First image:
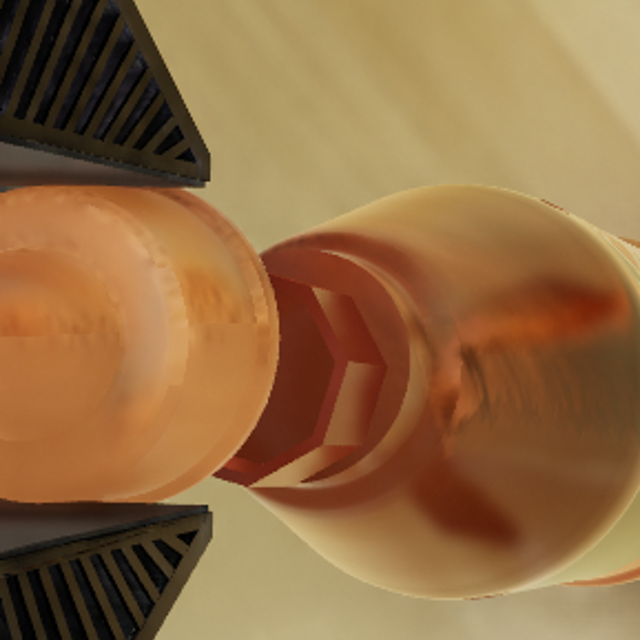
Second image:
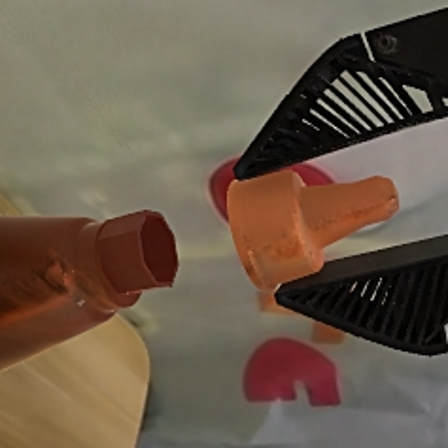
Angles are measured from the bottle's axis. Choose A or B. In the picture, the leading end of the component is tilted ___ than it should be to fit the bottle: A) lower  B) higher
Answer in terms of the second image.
A

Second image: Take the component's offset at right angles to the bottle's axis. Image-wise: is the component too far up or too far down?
Too far down

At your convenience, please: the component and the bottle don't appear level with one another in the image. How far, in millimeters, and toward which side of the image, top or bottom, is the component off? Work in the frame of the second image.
Toward the bottom, 1.9 mm
